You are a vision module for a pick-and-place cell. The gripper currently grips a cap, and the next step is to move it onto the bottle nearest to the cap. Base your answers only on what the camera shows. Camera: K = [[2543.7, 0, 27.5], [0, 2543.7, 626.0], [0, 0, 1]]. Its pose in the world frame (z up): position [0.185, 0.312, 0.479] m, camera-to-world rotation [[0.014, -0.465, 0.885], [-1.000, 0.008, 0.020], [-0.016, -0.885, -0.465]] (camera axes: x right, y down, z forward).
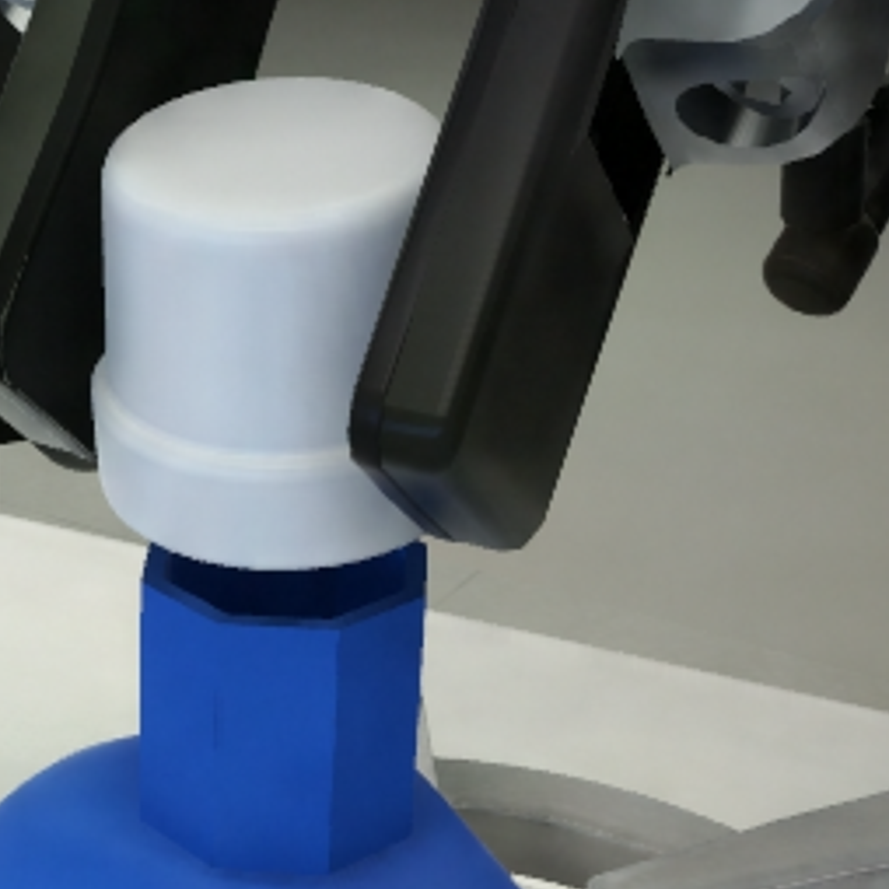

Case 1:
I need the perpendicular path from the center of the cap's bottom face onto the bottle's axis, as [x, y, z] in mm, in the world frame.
[-0.1, 0.1, 0.0]
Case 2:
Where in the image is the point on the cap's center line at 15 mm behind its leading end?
[281, 260]
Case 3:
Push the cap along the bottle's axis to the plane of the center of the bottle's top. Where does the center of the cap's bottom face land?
[287, 561]
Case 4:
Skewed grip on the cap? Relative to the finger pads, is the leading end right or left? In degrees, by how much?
0.6 degrees right
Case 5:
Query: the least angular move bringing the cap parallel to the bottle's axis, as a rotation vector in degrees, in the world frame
[5, 8, 0]
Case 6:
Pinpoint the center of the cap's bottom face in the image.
[291, 462]
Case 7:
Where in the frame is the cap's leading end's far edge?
[292, 365]
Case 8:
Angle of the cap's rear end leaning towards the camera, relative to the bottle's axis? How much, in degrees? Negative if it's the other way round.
8.6
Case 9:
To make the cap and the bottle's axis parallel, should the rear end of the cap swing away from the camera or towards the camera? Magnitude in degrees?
8.6 degrees away
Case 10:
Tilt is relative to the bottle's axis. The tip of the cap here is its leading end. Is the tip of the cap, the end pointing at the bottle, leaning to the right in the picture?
Yes
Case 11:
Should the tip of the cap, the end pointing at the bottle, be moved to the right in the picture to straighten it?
No
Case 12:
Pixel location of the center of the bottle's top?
[285, 562]
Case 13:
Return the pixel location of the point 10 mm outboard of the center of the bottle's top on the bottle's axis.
[290, 425]
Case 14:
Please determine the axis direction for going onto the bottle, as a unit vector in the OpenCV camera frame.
[0.02, 0.89, 0.46]
